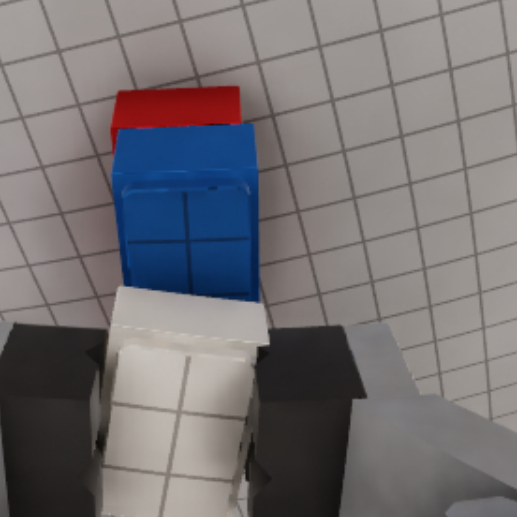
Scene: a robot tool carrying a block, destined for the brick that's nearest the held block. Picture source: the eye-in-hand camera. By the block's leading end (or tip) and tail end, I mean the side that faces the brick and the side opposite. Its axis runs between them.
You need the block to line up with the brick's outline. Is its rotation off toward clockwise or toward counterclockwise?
It's off toward clockwise.
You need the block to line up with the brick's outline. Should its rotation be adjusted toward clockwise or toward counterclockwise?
It should be adjusted toward counterclockwise.
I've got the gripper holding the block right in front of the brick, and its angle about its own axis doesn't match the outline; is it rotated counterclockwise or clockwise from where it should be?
It's rotated 10.6° clockwise from where it should be.
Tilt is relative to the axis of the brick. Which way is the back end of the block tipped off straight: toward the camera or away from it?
The back end is tipped toward the camera.
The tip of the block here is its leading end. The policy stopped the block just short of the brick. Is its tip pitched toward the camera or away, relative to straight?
Its tip is pitched away from the camera.
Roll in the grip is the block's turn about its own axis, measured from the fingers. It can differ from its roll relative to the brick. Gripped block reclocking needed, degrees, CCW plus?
+7.5°
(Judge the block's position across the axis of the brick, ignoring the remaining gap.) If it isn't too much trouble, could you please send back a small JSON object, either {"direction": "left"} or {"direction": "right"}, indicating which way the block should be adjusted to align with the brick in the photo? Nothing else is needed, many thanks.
{"direction": "right"}
